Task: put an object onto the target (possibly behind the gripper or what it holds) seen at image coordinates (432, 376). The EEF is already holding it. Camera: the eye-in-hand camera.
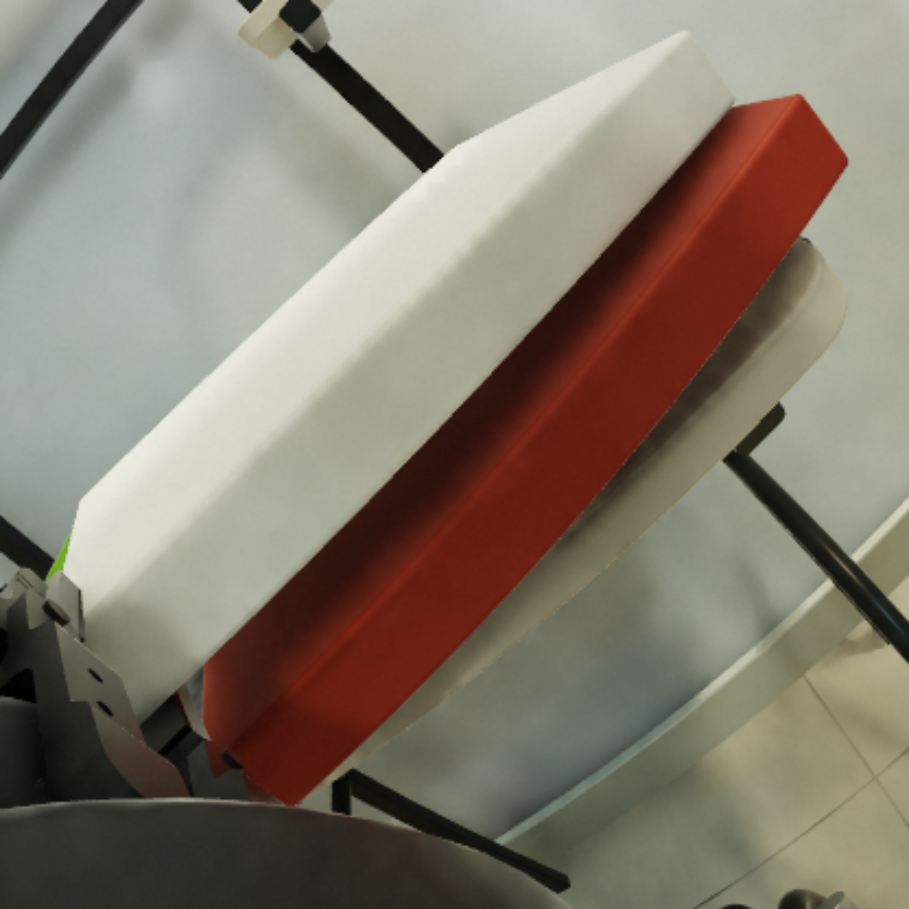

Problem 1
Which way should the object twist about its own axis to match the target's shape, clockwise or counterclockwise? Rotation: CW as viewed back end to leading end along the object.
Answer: Clockwise
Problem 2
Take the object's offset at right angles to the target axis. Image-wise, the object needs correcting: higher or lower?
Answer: Higher
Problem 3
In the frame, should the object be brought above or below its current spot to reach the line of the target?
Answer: Above
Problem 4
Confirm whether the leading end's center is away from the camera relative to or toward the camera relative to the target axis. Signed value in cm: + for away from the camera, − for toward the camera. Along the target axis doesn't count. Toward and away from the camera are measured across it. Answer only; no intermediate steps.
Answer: 0.13
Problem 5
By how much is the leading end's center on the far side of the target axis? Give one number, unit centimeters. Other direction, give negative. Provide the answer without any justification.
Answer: 0.13
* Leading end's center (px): (374, 367)
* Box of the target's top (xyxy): [196, 88, 802, 781]
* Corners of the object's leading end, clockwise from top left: (123, 546), (491, 189), (740, 100), (129, 738)
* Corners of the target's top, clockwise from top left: (561, 142), (802, 88), (196, 781), (207, 541)
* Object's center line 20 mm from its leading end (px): (328, 315)
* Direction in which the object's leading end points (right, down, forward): [0.64, 0.74, 0.21]
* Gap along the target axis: 1.43 cm
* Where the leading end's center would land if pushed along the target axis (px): (410, 398)
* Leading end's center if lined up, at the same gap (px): (396, 344)
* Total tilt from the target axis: 6 degrees
